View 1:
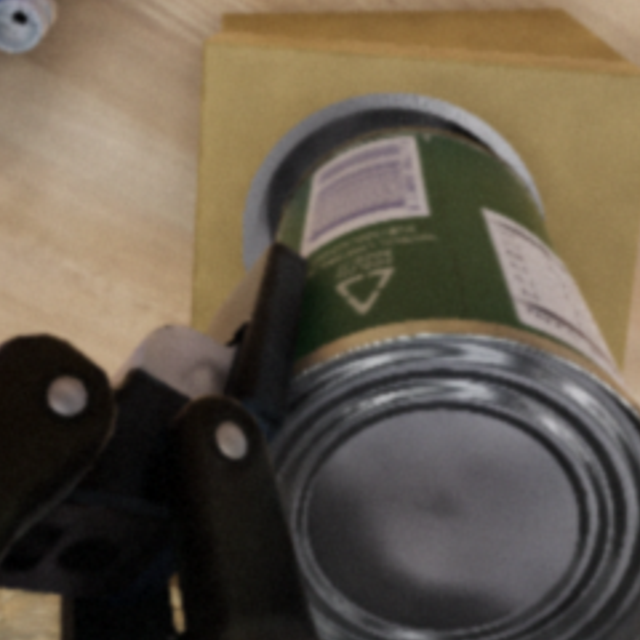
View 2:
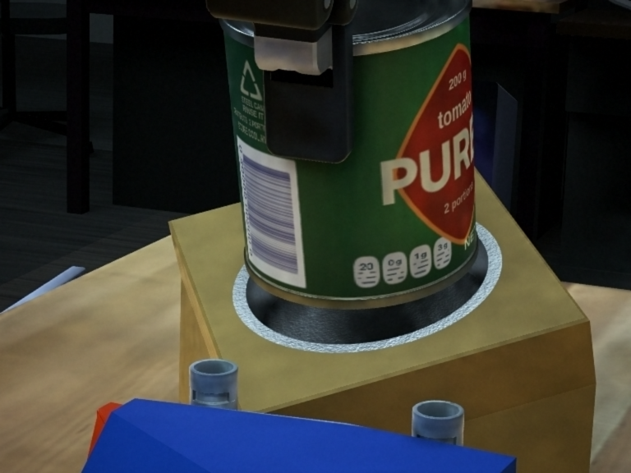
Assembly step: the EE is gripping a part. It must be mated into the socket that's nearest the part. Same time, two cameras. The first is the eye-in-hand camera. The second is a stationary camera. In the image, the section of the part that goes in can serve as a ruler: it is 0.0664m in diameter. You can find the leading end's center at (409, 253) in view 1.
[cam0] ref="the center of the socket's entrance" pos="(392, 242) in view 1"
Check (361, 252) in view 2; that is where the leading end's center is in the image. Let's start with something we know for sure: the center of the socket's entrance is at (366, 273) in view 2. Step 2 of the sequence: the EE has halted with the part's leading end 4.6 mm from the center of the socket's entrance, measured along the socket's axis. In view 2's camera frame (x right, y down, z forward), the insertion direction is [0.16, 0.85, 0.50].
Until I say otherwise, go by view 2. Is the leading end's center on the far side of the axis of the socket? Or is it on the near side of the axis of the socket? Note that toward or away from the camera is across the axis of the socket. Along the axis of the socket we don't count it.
far side

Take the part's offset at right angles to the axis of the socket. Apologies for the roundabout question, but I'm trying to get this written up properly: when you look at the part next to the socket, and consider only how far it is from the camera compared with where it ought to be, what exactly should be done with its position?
Move it closer to the camera

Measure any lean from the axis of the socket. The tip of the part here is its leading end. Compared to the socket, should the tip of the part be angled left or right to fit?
Right.

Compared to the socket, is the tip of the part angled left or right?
Left.

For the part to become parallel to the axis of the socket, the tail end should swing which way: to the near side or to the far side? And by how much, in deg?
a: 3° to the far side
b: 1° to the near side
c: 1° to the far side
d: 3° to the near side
d
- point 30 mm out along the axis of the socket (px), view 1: (393, 302)
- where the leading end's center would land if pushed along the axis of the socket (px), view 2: (363, 265)
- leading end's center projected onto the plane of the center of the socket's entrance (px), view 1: (409, 245)

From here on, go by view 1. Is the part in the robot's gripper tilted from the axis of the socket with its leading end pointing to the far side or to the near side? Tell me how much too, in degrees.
near side, 6°

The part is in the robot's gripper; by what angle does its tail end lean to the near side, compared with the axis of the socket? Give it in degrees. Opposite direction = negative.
-6

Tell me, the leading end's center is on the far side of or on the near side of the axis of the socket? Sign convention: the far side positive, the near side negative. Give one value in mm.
1

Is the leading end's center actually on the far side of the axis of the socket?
yes
